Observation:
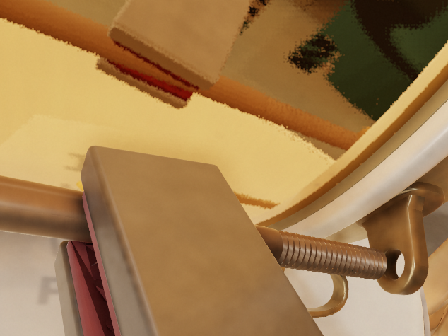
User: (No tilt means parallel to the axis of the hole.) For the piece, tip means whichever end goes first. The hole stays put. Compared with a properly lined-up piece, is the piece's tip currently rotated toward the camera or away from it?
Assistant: The tip is rotated 6° away from the camera.
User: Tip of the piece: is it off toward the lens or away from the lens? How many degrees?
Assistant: Away from the lens, 6°
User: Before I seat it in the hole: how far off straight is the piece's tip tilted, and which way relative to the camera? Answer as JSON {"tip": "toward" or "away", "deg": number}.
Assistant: {"tip": "away", "deg": 6}
